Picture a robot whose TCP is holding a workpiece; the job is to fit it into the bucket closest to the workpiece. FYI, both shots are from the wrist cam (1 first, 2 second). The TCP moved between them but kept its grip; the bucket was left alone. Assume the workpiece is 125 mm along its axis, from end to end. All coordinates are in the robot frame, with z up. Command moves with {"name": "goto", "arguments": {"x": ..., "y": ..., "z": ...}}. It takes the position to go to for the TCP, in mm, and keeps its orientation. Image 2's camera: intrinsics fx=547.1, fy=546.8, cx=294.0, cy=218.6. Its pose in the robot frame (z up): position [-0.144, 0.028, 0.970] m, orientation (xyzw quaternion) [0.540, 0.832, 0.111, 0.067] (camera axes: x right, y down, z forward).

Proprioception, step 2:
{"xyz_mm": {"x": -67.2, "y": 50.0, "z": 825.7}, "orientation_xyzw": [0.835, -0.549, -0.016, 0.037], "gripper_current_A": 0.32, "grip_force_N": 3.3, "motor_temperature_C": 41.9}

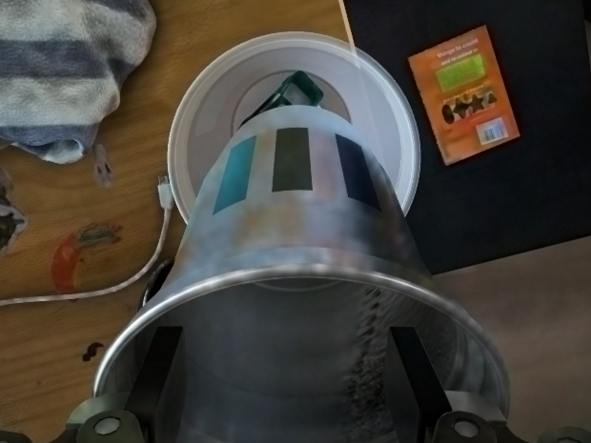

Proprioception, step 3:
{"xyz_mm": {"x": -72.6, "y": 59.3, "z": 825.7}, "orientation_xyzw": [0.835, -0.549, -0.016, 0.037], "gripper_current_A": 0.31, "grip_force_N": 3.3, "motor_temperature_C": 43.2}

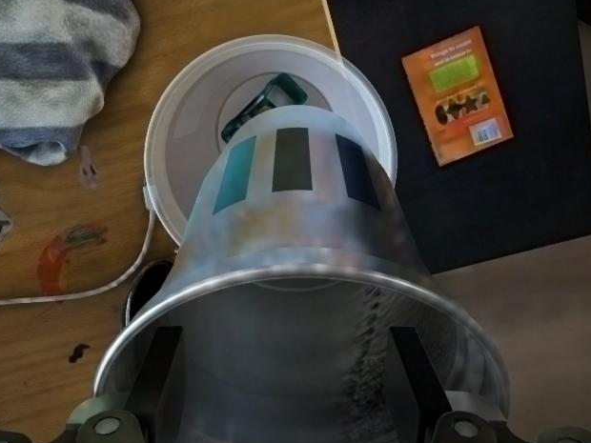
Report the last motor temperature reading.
43.2 C

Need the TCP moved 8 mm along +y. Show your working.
Now at {"x": -72.6, "y": 59.3, "z": 825.7}
Move by {"x": 0.0, "y": 8.0, "z": 0.0}
x: -72.6 + 0.0 = -72.6
y: 59.3 + 8.0 = 67.3
z: 825.7 + 0.0 = 825.7
Answer: {"name": "goto", "arguments": {"x": -72.6, "y": 67.3, "z": 825.7}}

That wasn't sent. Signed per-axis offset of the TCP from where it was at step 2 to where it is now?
{"x": -5.4, "y": 9.3, "z": 0.0}
